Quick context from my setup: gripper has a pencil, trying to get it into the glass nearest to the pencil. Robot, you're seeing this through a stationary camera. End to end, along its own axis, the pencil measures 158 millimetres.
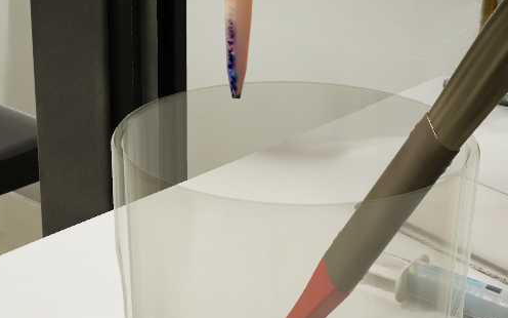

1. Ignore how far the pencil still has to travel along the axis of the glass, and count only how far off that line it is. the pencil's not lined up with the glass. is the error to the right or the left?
to the left

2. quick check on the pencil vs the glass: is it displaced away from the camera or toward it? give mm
away from the camera, 24 mm

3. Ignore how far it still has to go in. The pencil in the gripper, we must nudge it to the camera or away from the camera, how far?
To the camera, 24 mm.
